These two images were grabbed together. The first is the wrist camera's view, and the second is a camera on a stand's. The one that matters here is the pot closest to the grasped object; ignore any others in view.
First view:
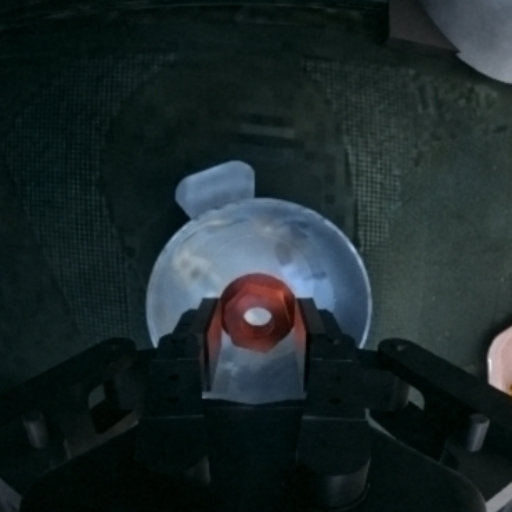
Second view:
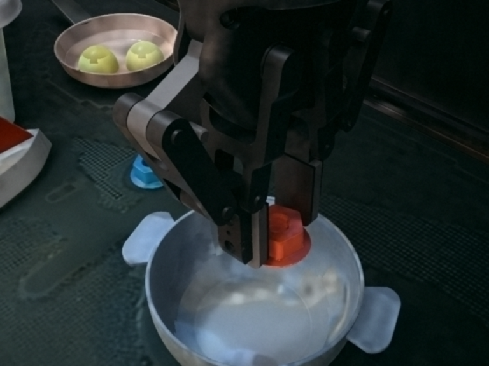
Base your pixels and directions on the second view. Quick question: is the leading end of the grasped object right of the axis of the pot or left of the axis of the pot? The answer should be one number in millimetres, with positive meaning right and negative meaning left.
10.1
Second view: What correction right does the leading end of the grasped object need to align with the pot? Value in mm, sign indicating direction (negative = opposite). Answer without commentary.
-10.1
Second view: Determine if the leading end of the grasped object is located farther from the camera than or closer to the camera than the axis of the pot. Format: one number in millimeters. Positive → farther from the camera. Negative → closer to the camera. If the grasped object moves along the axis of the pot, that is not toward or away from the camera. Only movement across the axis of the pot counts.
-6.3
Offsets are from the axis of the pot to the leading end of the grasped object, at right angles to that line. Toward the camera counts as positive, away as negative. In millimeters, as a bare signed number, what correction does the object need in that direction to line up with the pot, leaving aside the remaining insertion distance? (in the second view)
-6.3
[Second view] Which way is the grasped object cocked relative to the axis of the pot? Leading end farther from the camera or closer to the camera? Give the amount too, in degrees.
4° closer
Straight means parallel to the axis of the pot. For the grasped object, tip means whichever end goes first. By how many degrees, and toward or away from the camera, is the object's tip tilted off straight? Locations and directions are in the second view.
4 degrees, toward the camera.
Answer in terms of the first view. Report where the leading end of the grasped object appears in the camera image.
[257, 311]
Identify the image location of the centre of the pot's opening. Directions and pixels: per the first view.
[259, 315]
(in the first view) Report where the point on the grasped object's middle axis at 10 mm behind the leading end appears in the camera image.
[257, 320]
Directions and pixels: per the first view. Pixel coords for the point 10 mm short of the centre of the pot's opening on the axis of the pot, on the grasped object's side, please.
[259, 321]
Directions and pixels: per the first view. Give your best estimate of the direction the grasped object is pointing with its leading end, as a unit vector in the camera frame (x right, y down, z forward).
[0.03, -0.18, 0.98]
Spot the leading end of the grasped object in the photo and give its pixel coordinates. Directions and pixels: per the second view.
[276, 242]
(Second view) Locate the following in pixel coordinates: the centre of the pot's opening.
[254, 270]
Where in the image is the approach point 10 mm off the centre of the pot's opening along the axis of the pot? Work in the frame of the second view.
[255, 258]
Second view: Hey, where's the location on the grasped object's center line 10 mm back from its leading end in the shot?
[276, 227]
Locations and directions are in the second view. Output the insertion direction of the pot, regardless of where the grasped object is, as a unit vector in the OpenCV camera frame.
[-0.01, 0.73, 0.68]
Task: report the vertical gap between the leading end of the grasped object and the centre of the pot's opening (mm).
31.0
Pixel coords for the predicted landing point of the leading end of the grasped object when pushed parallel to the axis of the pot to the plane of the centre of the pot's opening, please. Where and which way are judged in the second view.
[273, 281]
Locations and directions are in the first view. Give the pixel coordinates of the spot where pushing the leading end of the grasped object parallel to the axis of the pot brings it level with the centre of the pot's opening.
[256, 292]
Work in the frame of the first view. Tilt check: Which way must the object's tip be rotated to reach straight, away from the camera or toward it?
The tip must be rotated 4° away from the camera.
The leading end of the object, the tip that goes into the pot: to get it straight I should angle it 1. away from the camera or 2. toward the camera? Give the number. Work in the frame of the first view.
1
